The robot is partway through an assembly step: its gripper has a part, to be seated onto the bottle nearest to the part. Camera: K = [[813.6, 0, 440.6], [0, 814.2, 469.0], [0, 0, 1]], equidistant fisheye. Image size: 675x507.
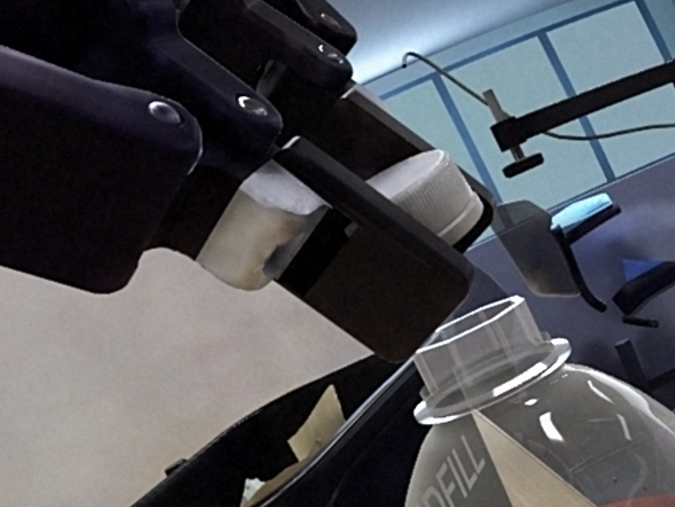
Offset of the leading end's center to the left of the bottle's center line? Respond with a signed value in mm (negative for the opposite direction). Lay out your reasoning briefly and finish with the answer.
Leading end at x=413, y=244, bottle at x=465, y=324
Gap along the axis ≈ 16.6 mm
Pushed straight on, it lands at x=453, y=325
Its miss has a component of 11.0 px to the left
Scale that way ≈ 5.56 px/mm
Offset = 11.0 / 5.56 = 2.0 mm
Answer: 2.0
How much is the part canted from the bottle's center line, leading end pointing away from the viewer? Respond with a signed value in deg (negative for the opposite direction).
15
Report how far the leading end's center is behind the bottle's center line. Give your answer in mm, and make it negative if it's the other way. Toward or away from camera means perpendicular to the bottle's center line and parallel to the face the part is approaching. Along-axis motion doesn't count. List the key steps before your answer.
Leading end at x=413, y=244, bottle at x=465, y=324
Gap along the axis ≈ 16.6 mm
Pushed straight on, it lands at x=453, y=325
Its miss has a component of 3.5 px away from the viewer
Scale that way ≈ 0.72 px/mm
Offset = 3.5 / 0.72 = 4.9 mm
Answer: 4.9
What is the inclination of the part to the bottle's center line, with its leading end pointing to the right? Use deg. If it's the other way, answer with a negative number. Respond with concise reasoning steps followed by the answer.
Leading end at x=413, y=244
10 mm back along its center line: x=385, y=198
If it were straight, that would be at x=388, y=195
The difference has a component of 4.6 px to the left
At about 5.64 px/mm, that's 4.6 / 5.64 = 0.8 mm
Its rear end leans asin(0.8 / 10) = 5° that way, so its leading end points to the right
Answer: 5
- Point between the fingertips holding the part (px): x=456, y=278
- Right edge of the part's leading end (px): x=482, y=204
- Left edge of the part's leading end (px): x=345, y=285
